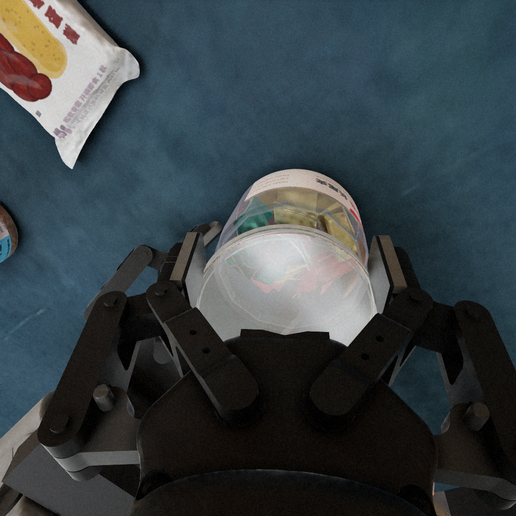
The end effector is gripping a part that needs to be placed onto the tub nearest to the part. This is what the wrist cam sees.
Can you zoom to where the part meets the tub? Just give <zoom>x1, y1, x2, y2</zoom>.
<zoom>130, 100, 440, 410</zoom>
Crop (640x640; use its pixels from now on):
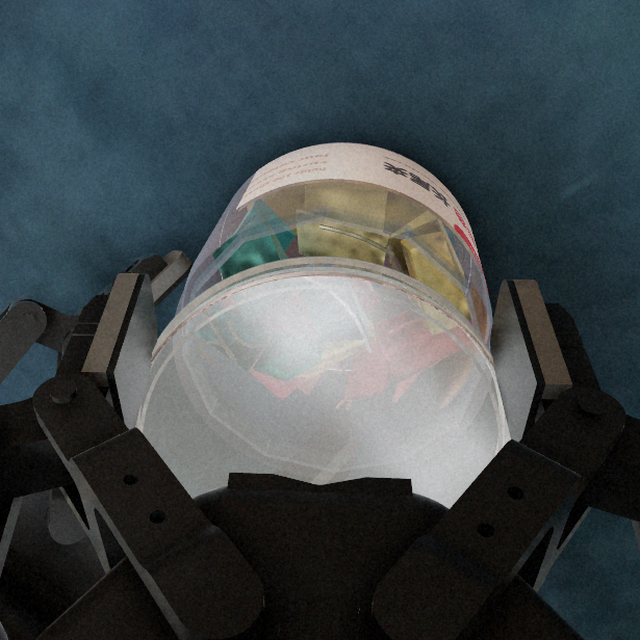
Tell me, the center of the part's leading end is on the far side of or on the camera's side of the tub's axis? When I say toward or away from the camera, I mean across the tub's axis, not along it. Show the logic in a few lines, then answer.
Leading end at (317, 432), tub at (329, 357)
Gap along the axis ≈ 31.2 mm
Pushed straight on, it lands at (326, 367)
Its miss has a component of 10.6 px away from the camera
Scale that way ≈ 2.72 px/mm
Offset = 10.6 / 2.72 = 3.9 mm
Final answer: far side
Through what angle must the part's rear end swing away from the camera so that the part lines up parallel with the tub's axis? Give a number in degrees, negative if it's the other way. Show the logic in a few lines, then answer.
If it were straight, the part would be seen about 40° from end-on
It's seen about 30° from end-on
Its rear end leans 40 - 30 = 10° towards the camera, so its leading end points away from the camera
Final answer: +10
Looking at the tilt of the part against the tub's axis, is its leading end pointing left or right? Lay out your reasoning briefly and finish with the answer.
Leading end at (317, 432)
10 mm back along its center line: (318, 452)
If it were straight, that would be at (314, 456)
The difference has a component of 3.5 px right
At about 3.89 px/mm, that's 3.5 / 3.89 = 0.9 mm
Its rear end leans asin(0.9 / 10) = 5° that way, so its leading end points left
Final answer: left
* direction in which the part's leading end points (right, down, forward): [0.05, -0.38, 0.92]
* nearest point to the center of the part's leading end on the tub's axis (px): (320, 421)
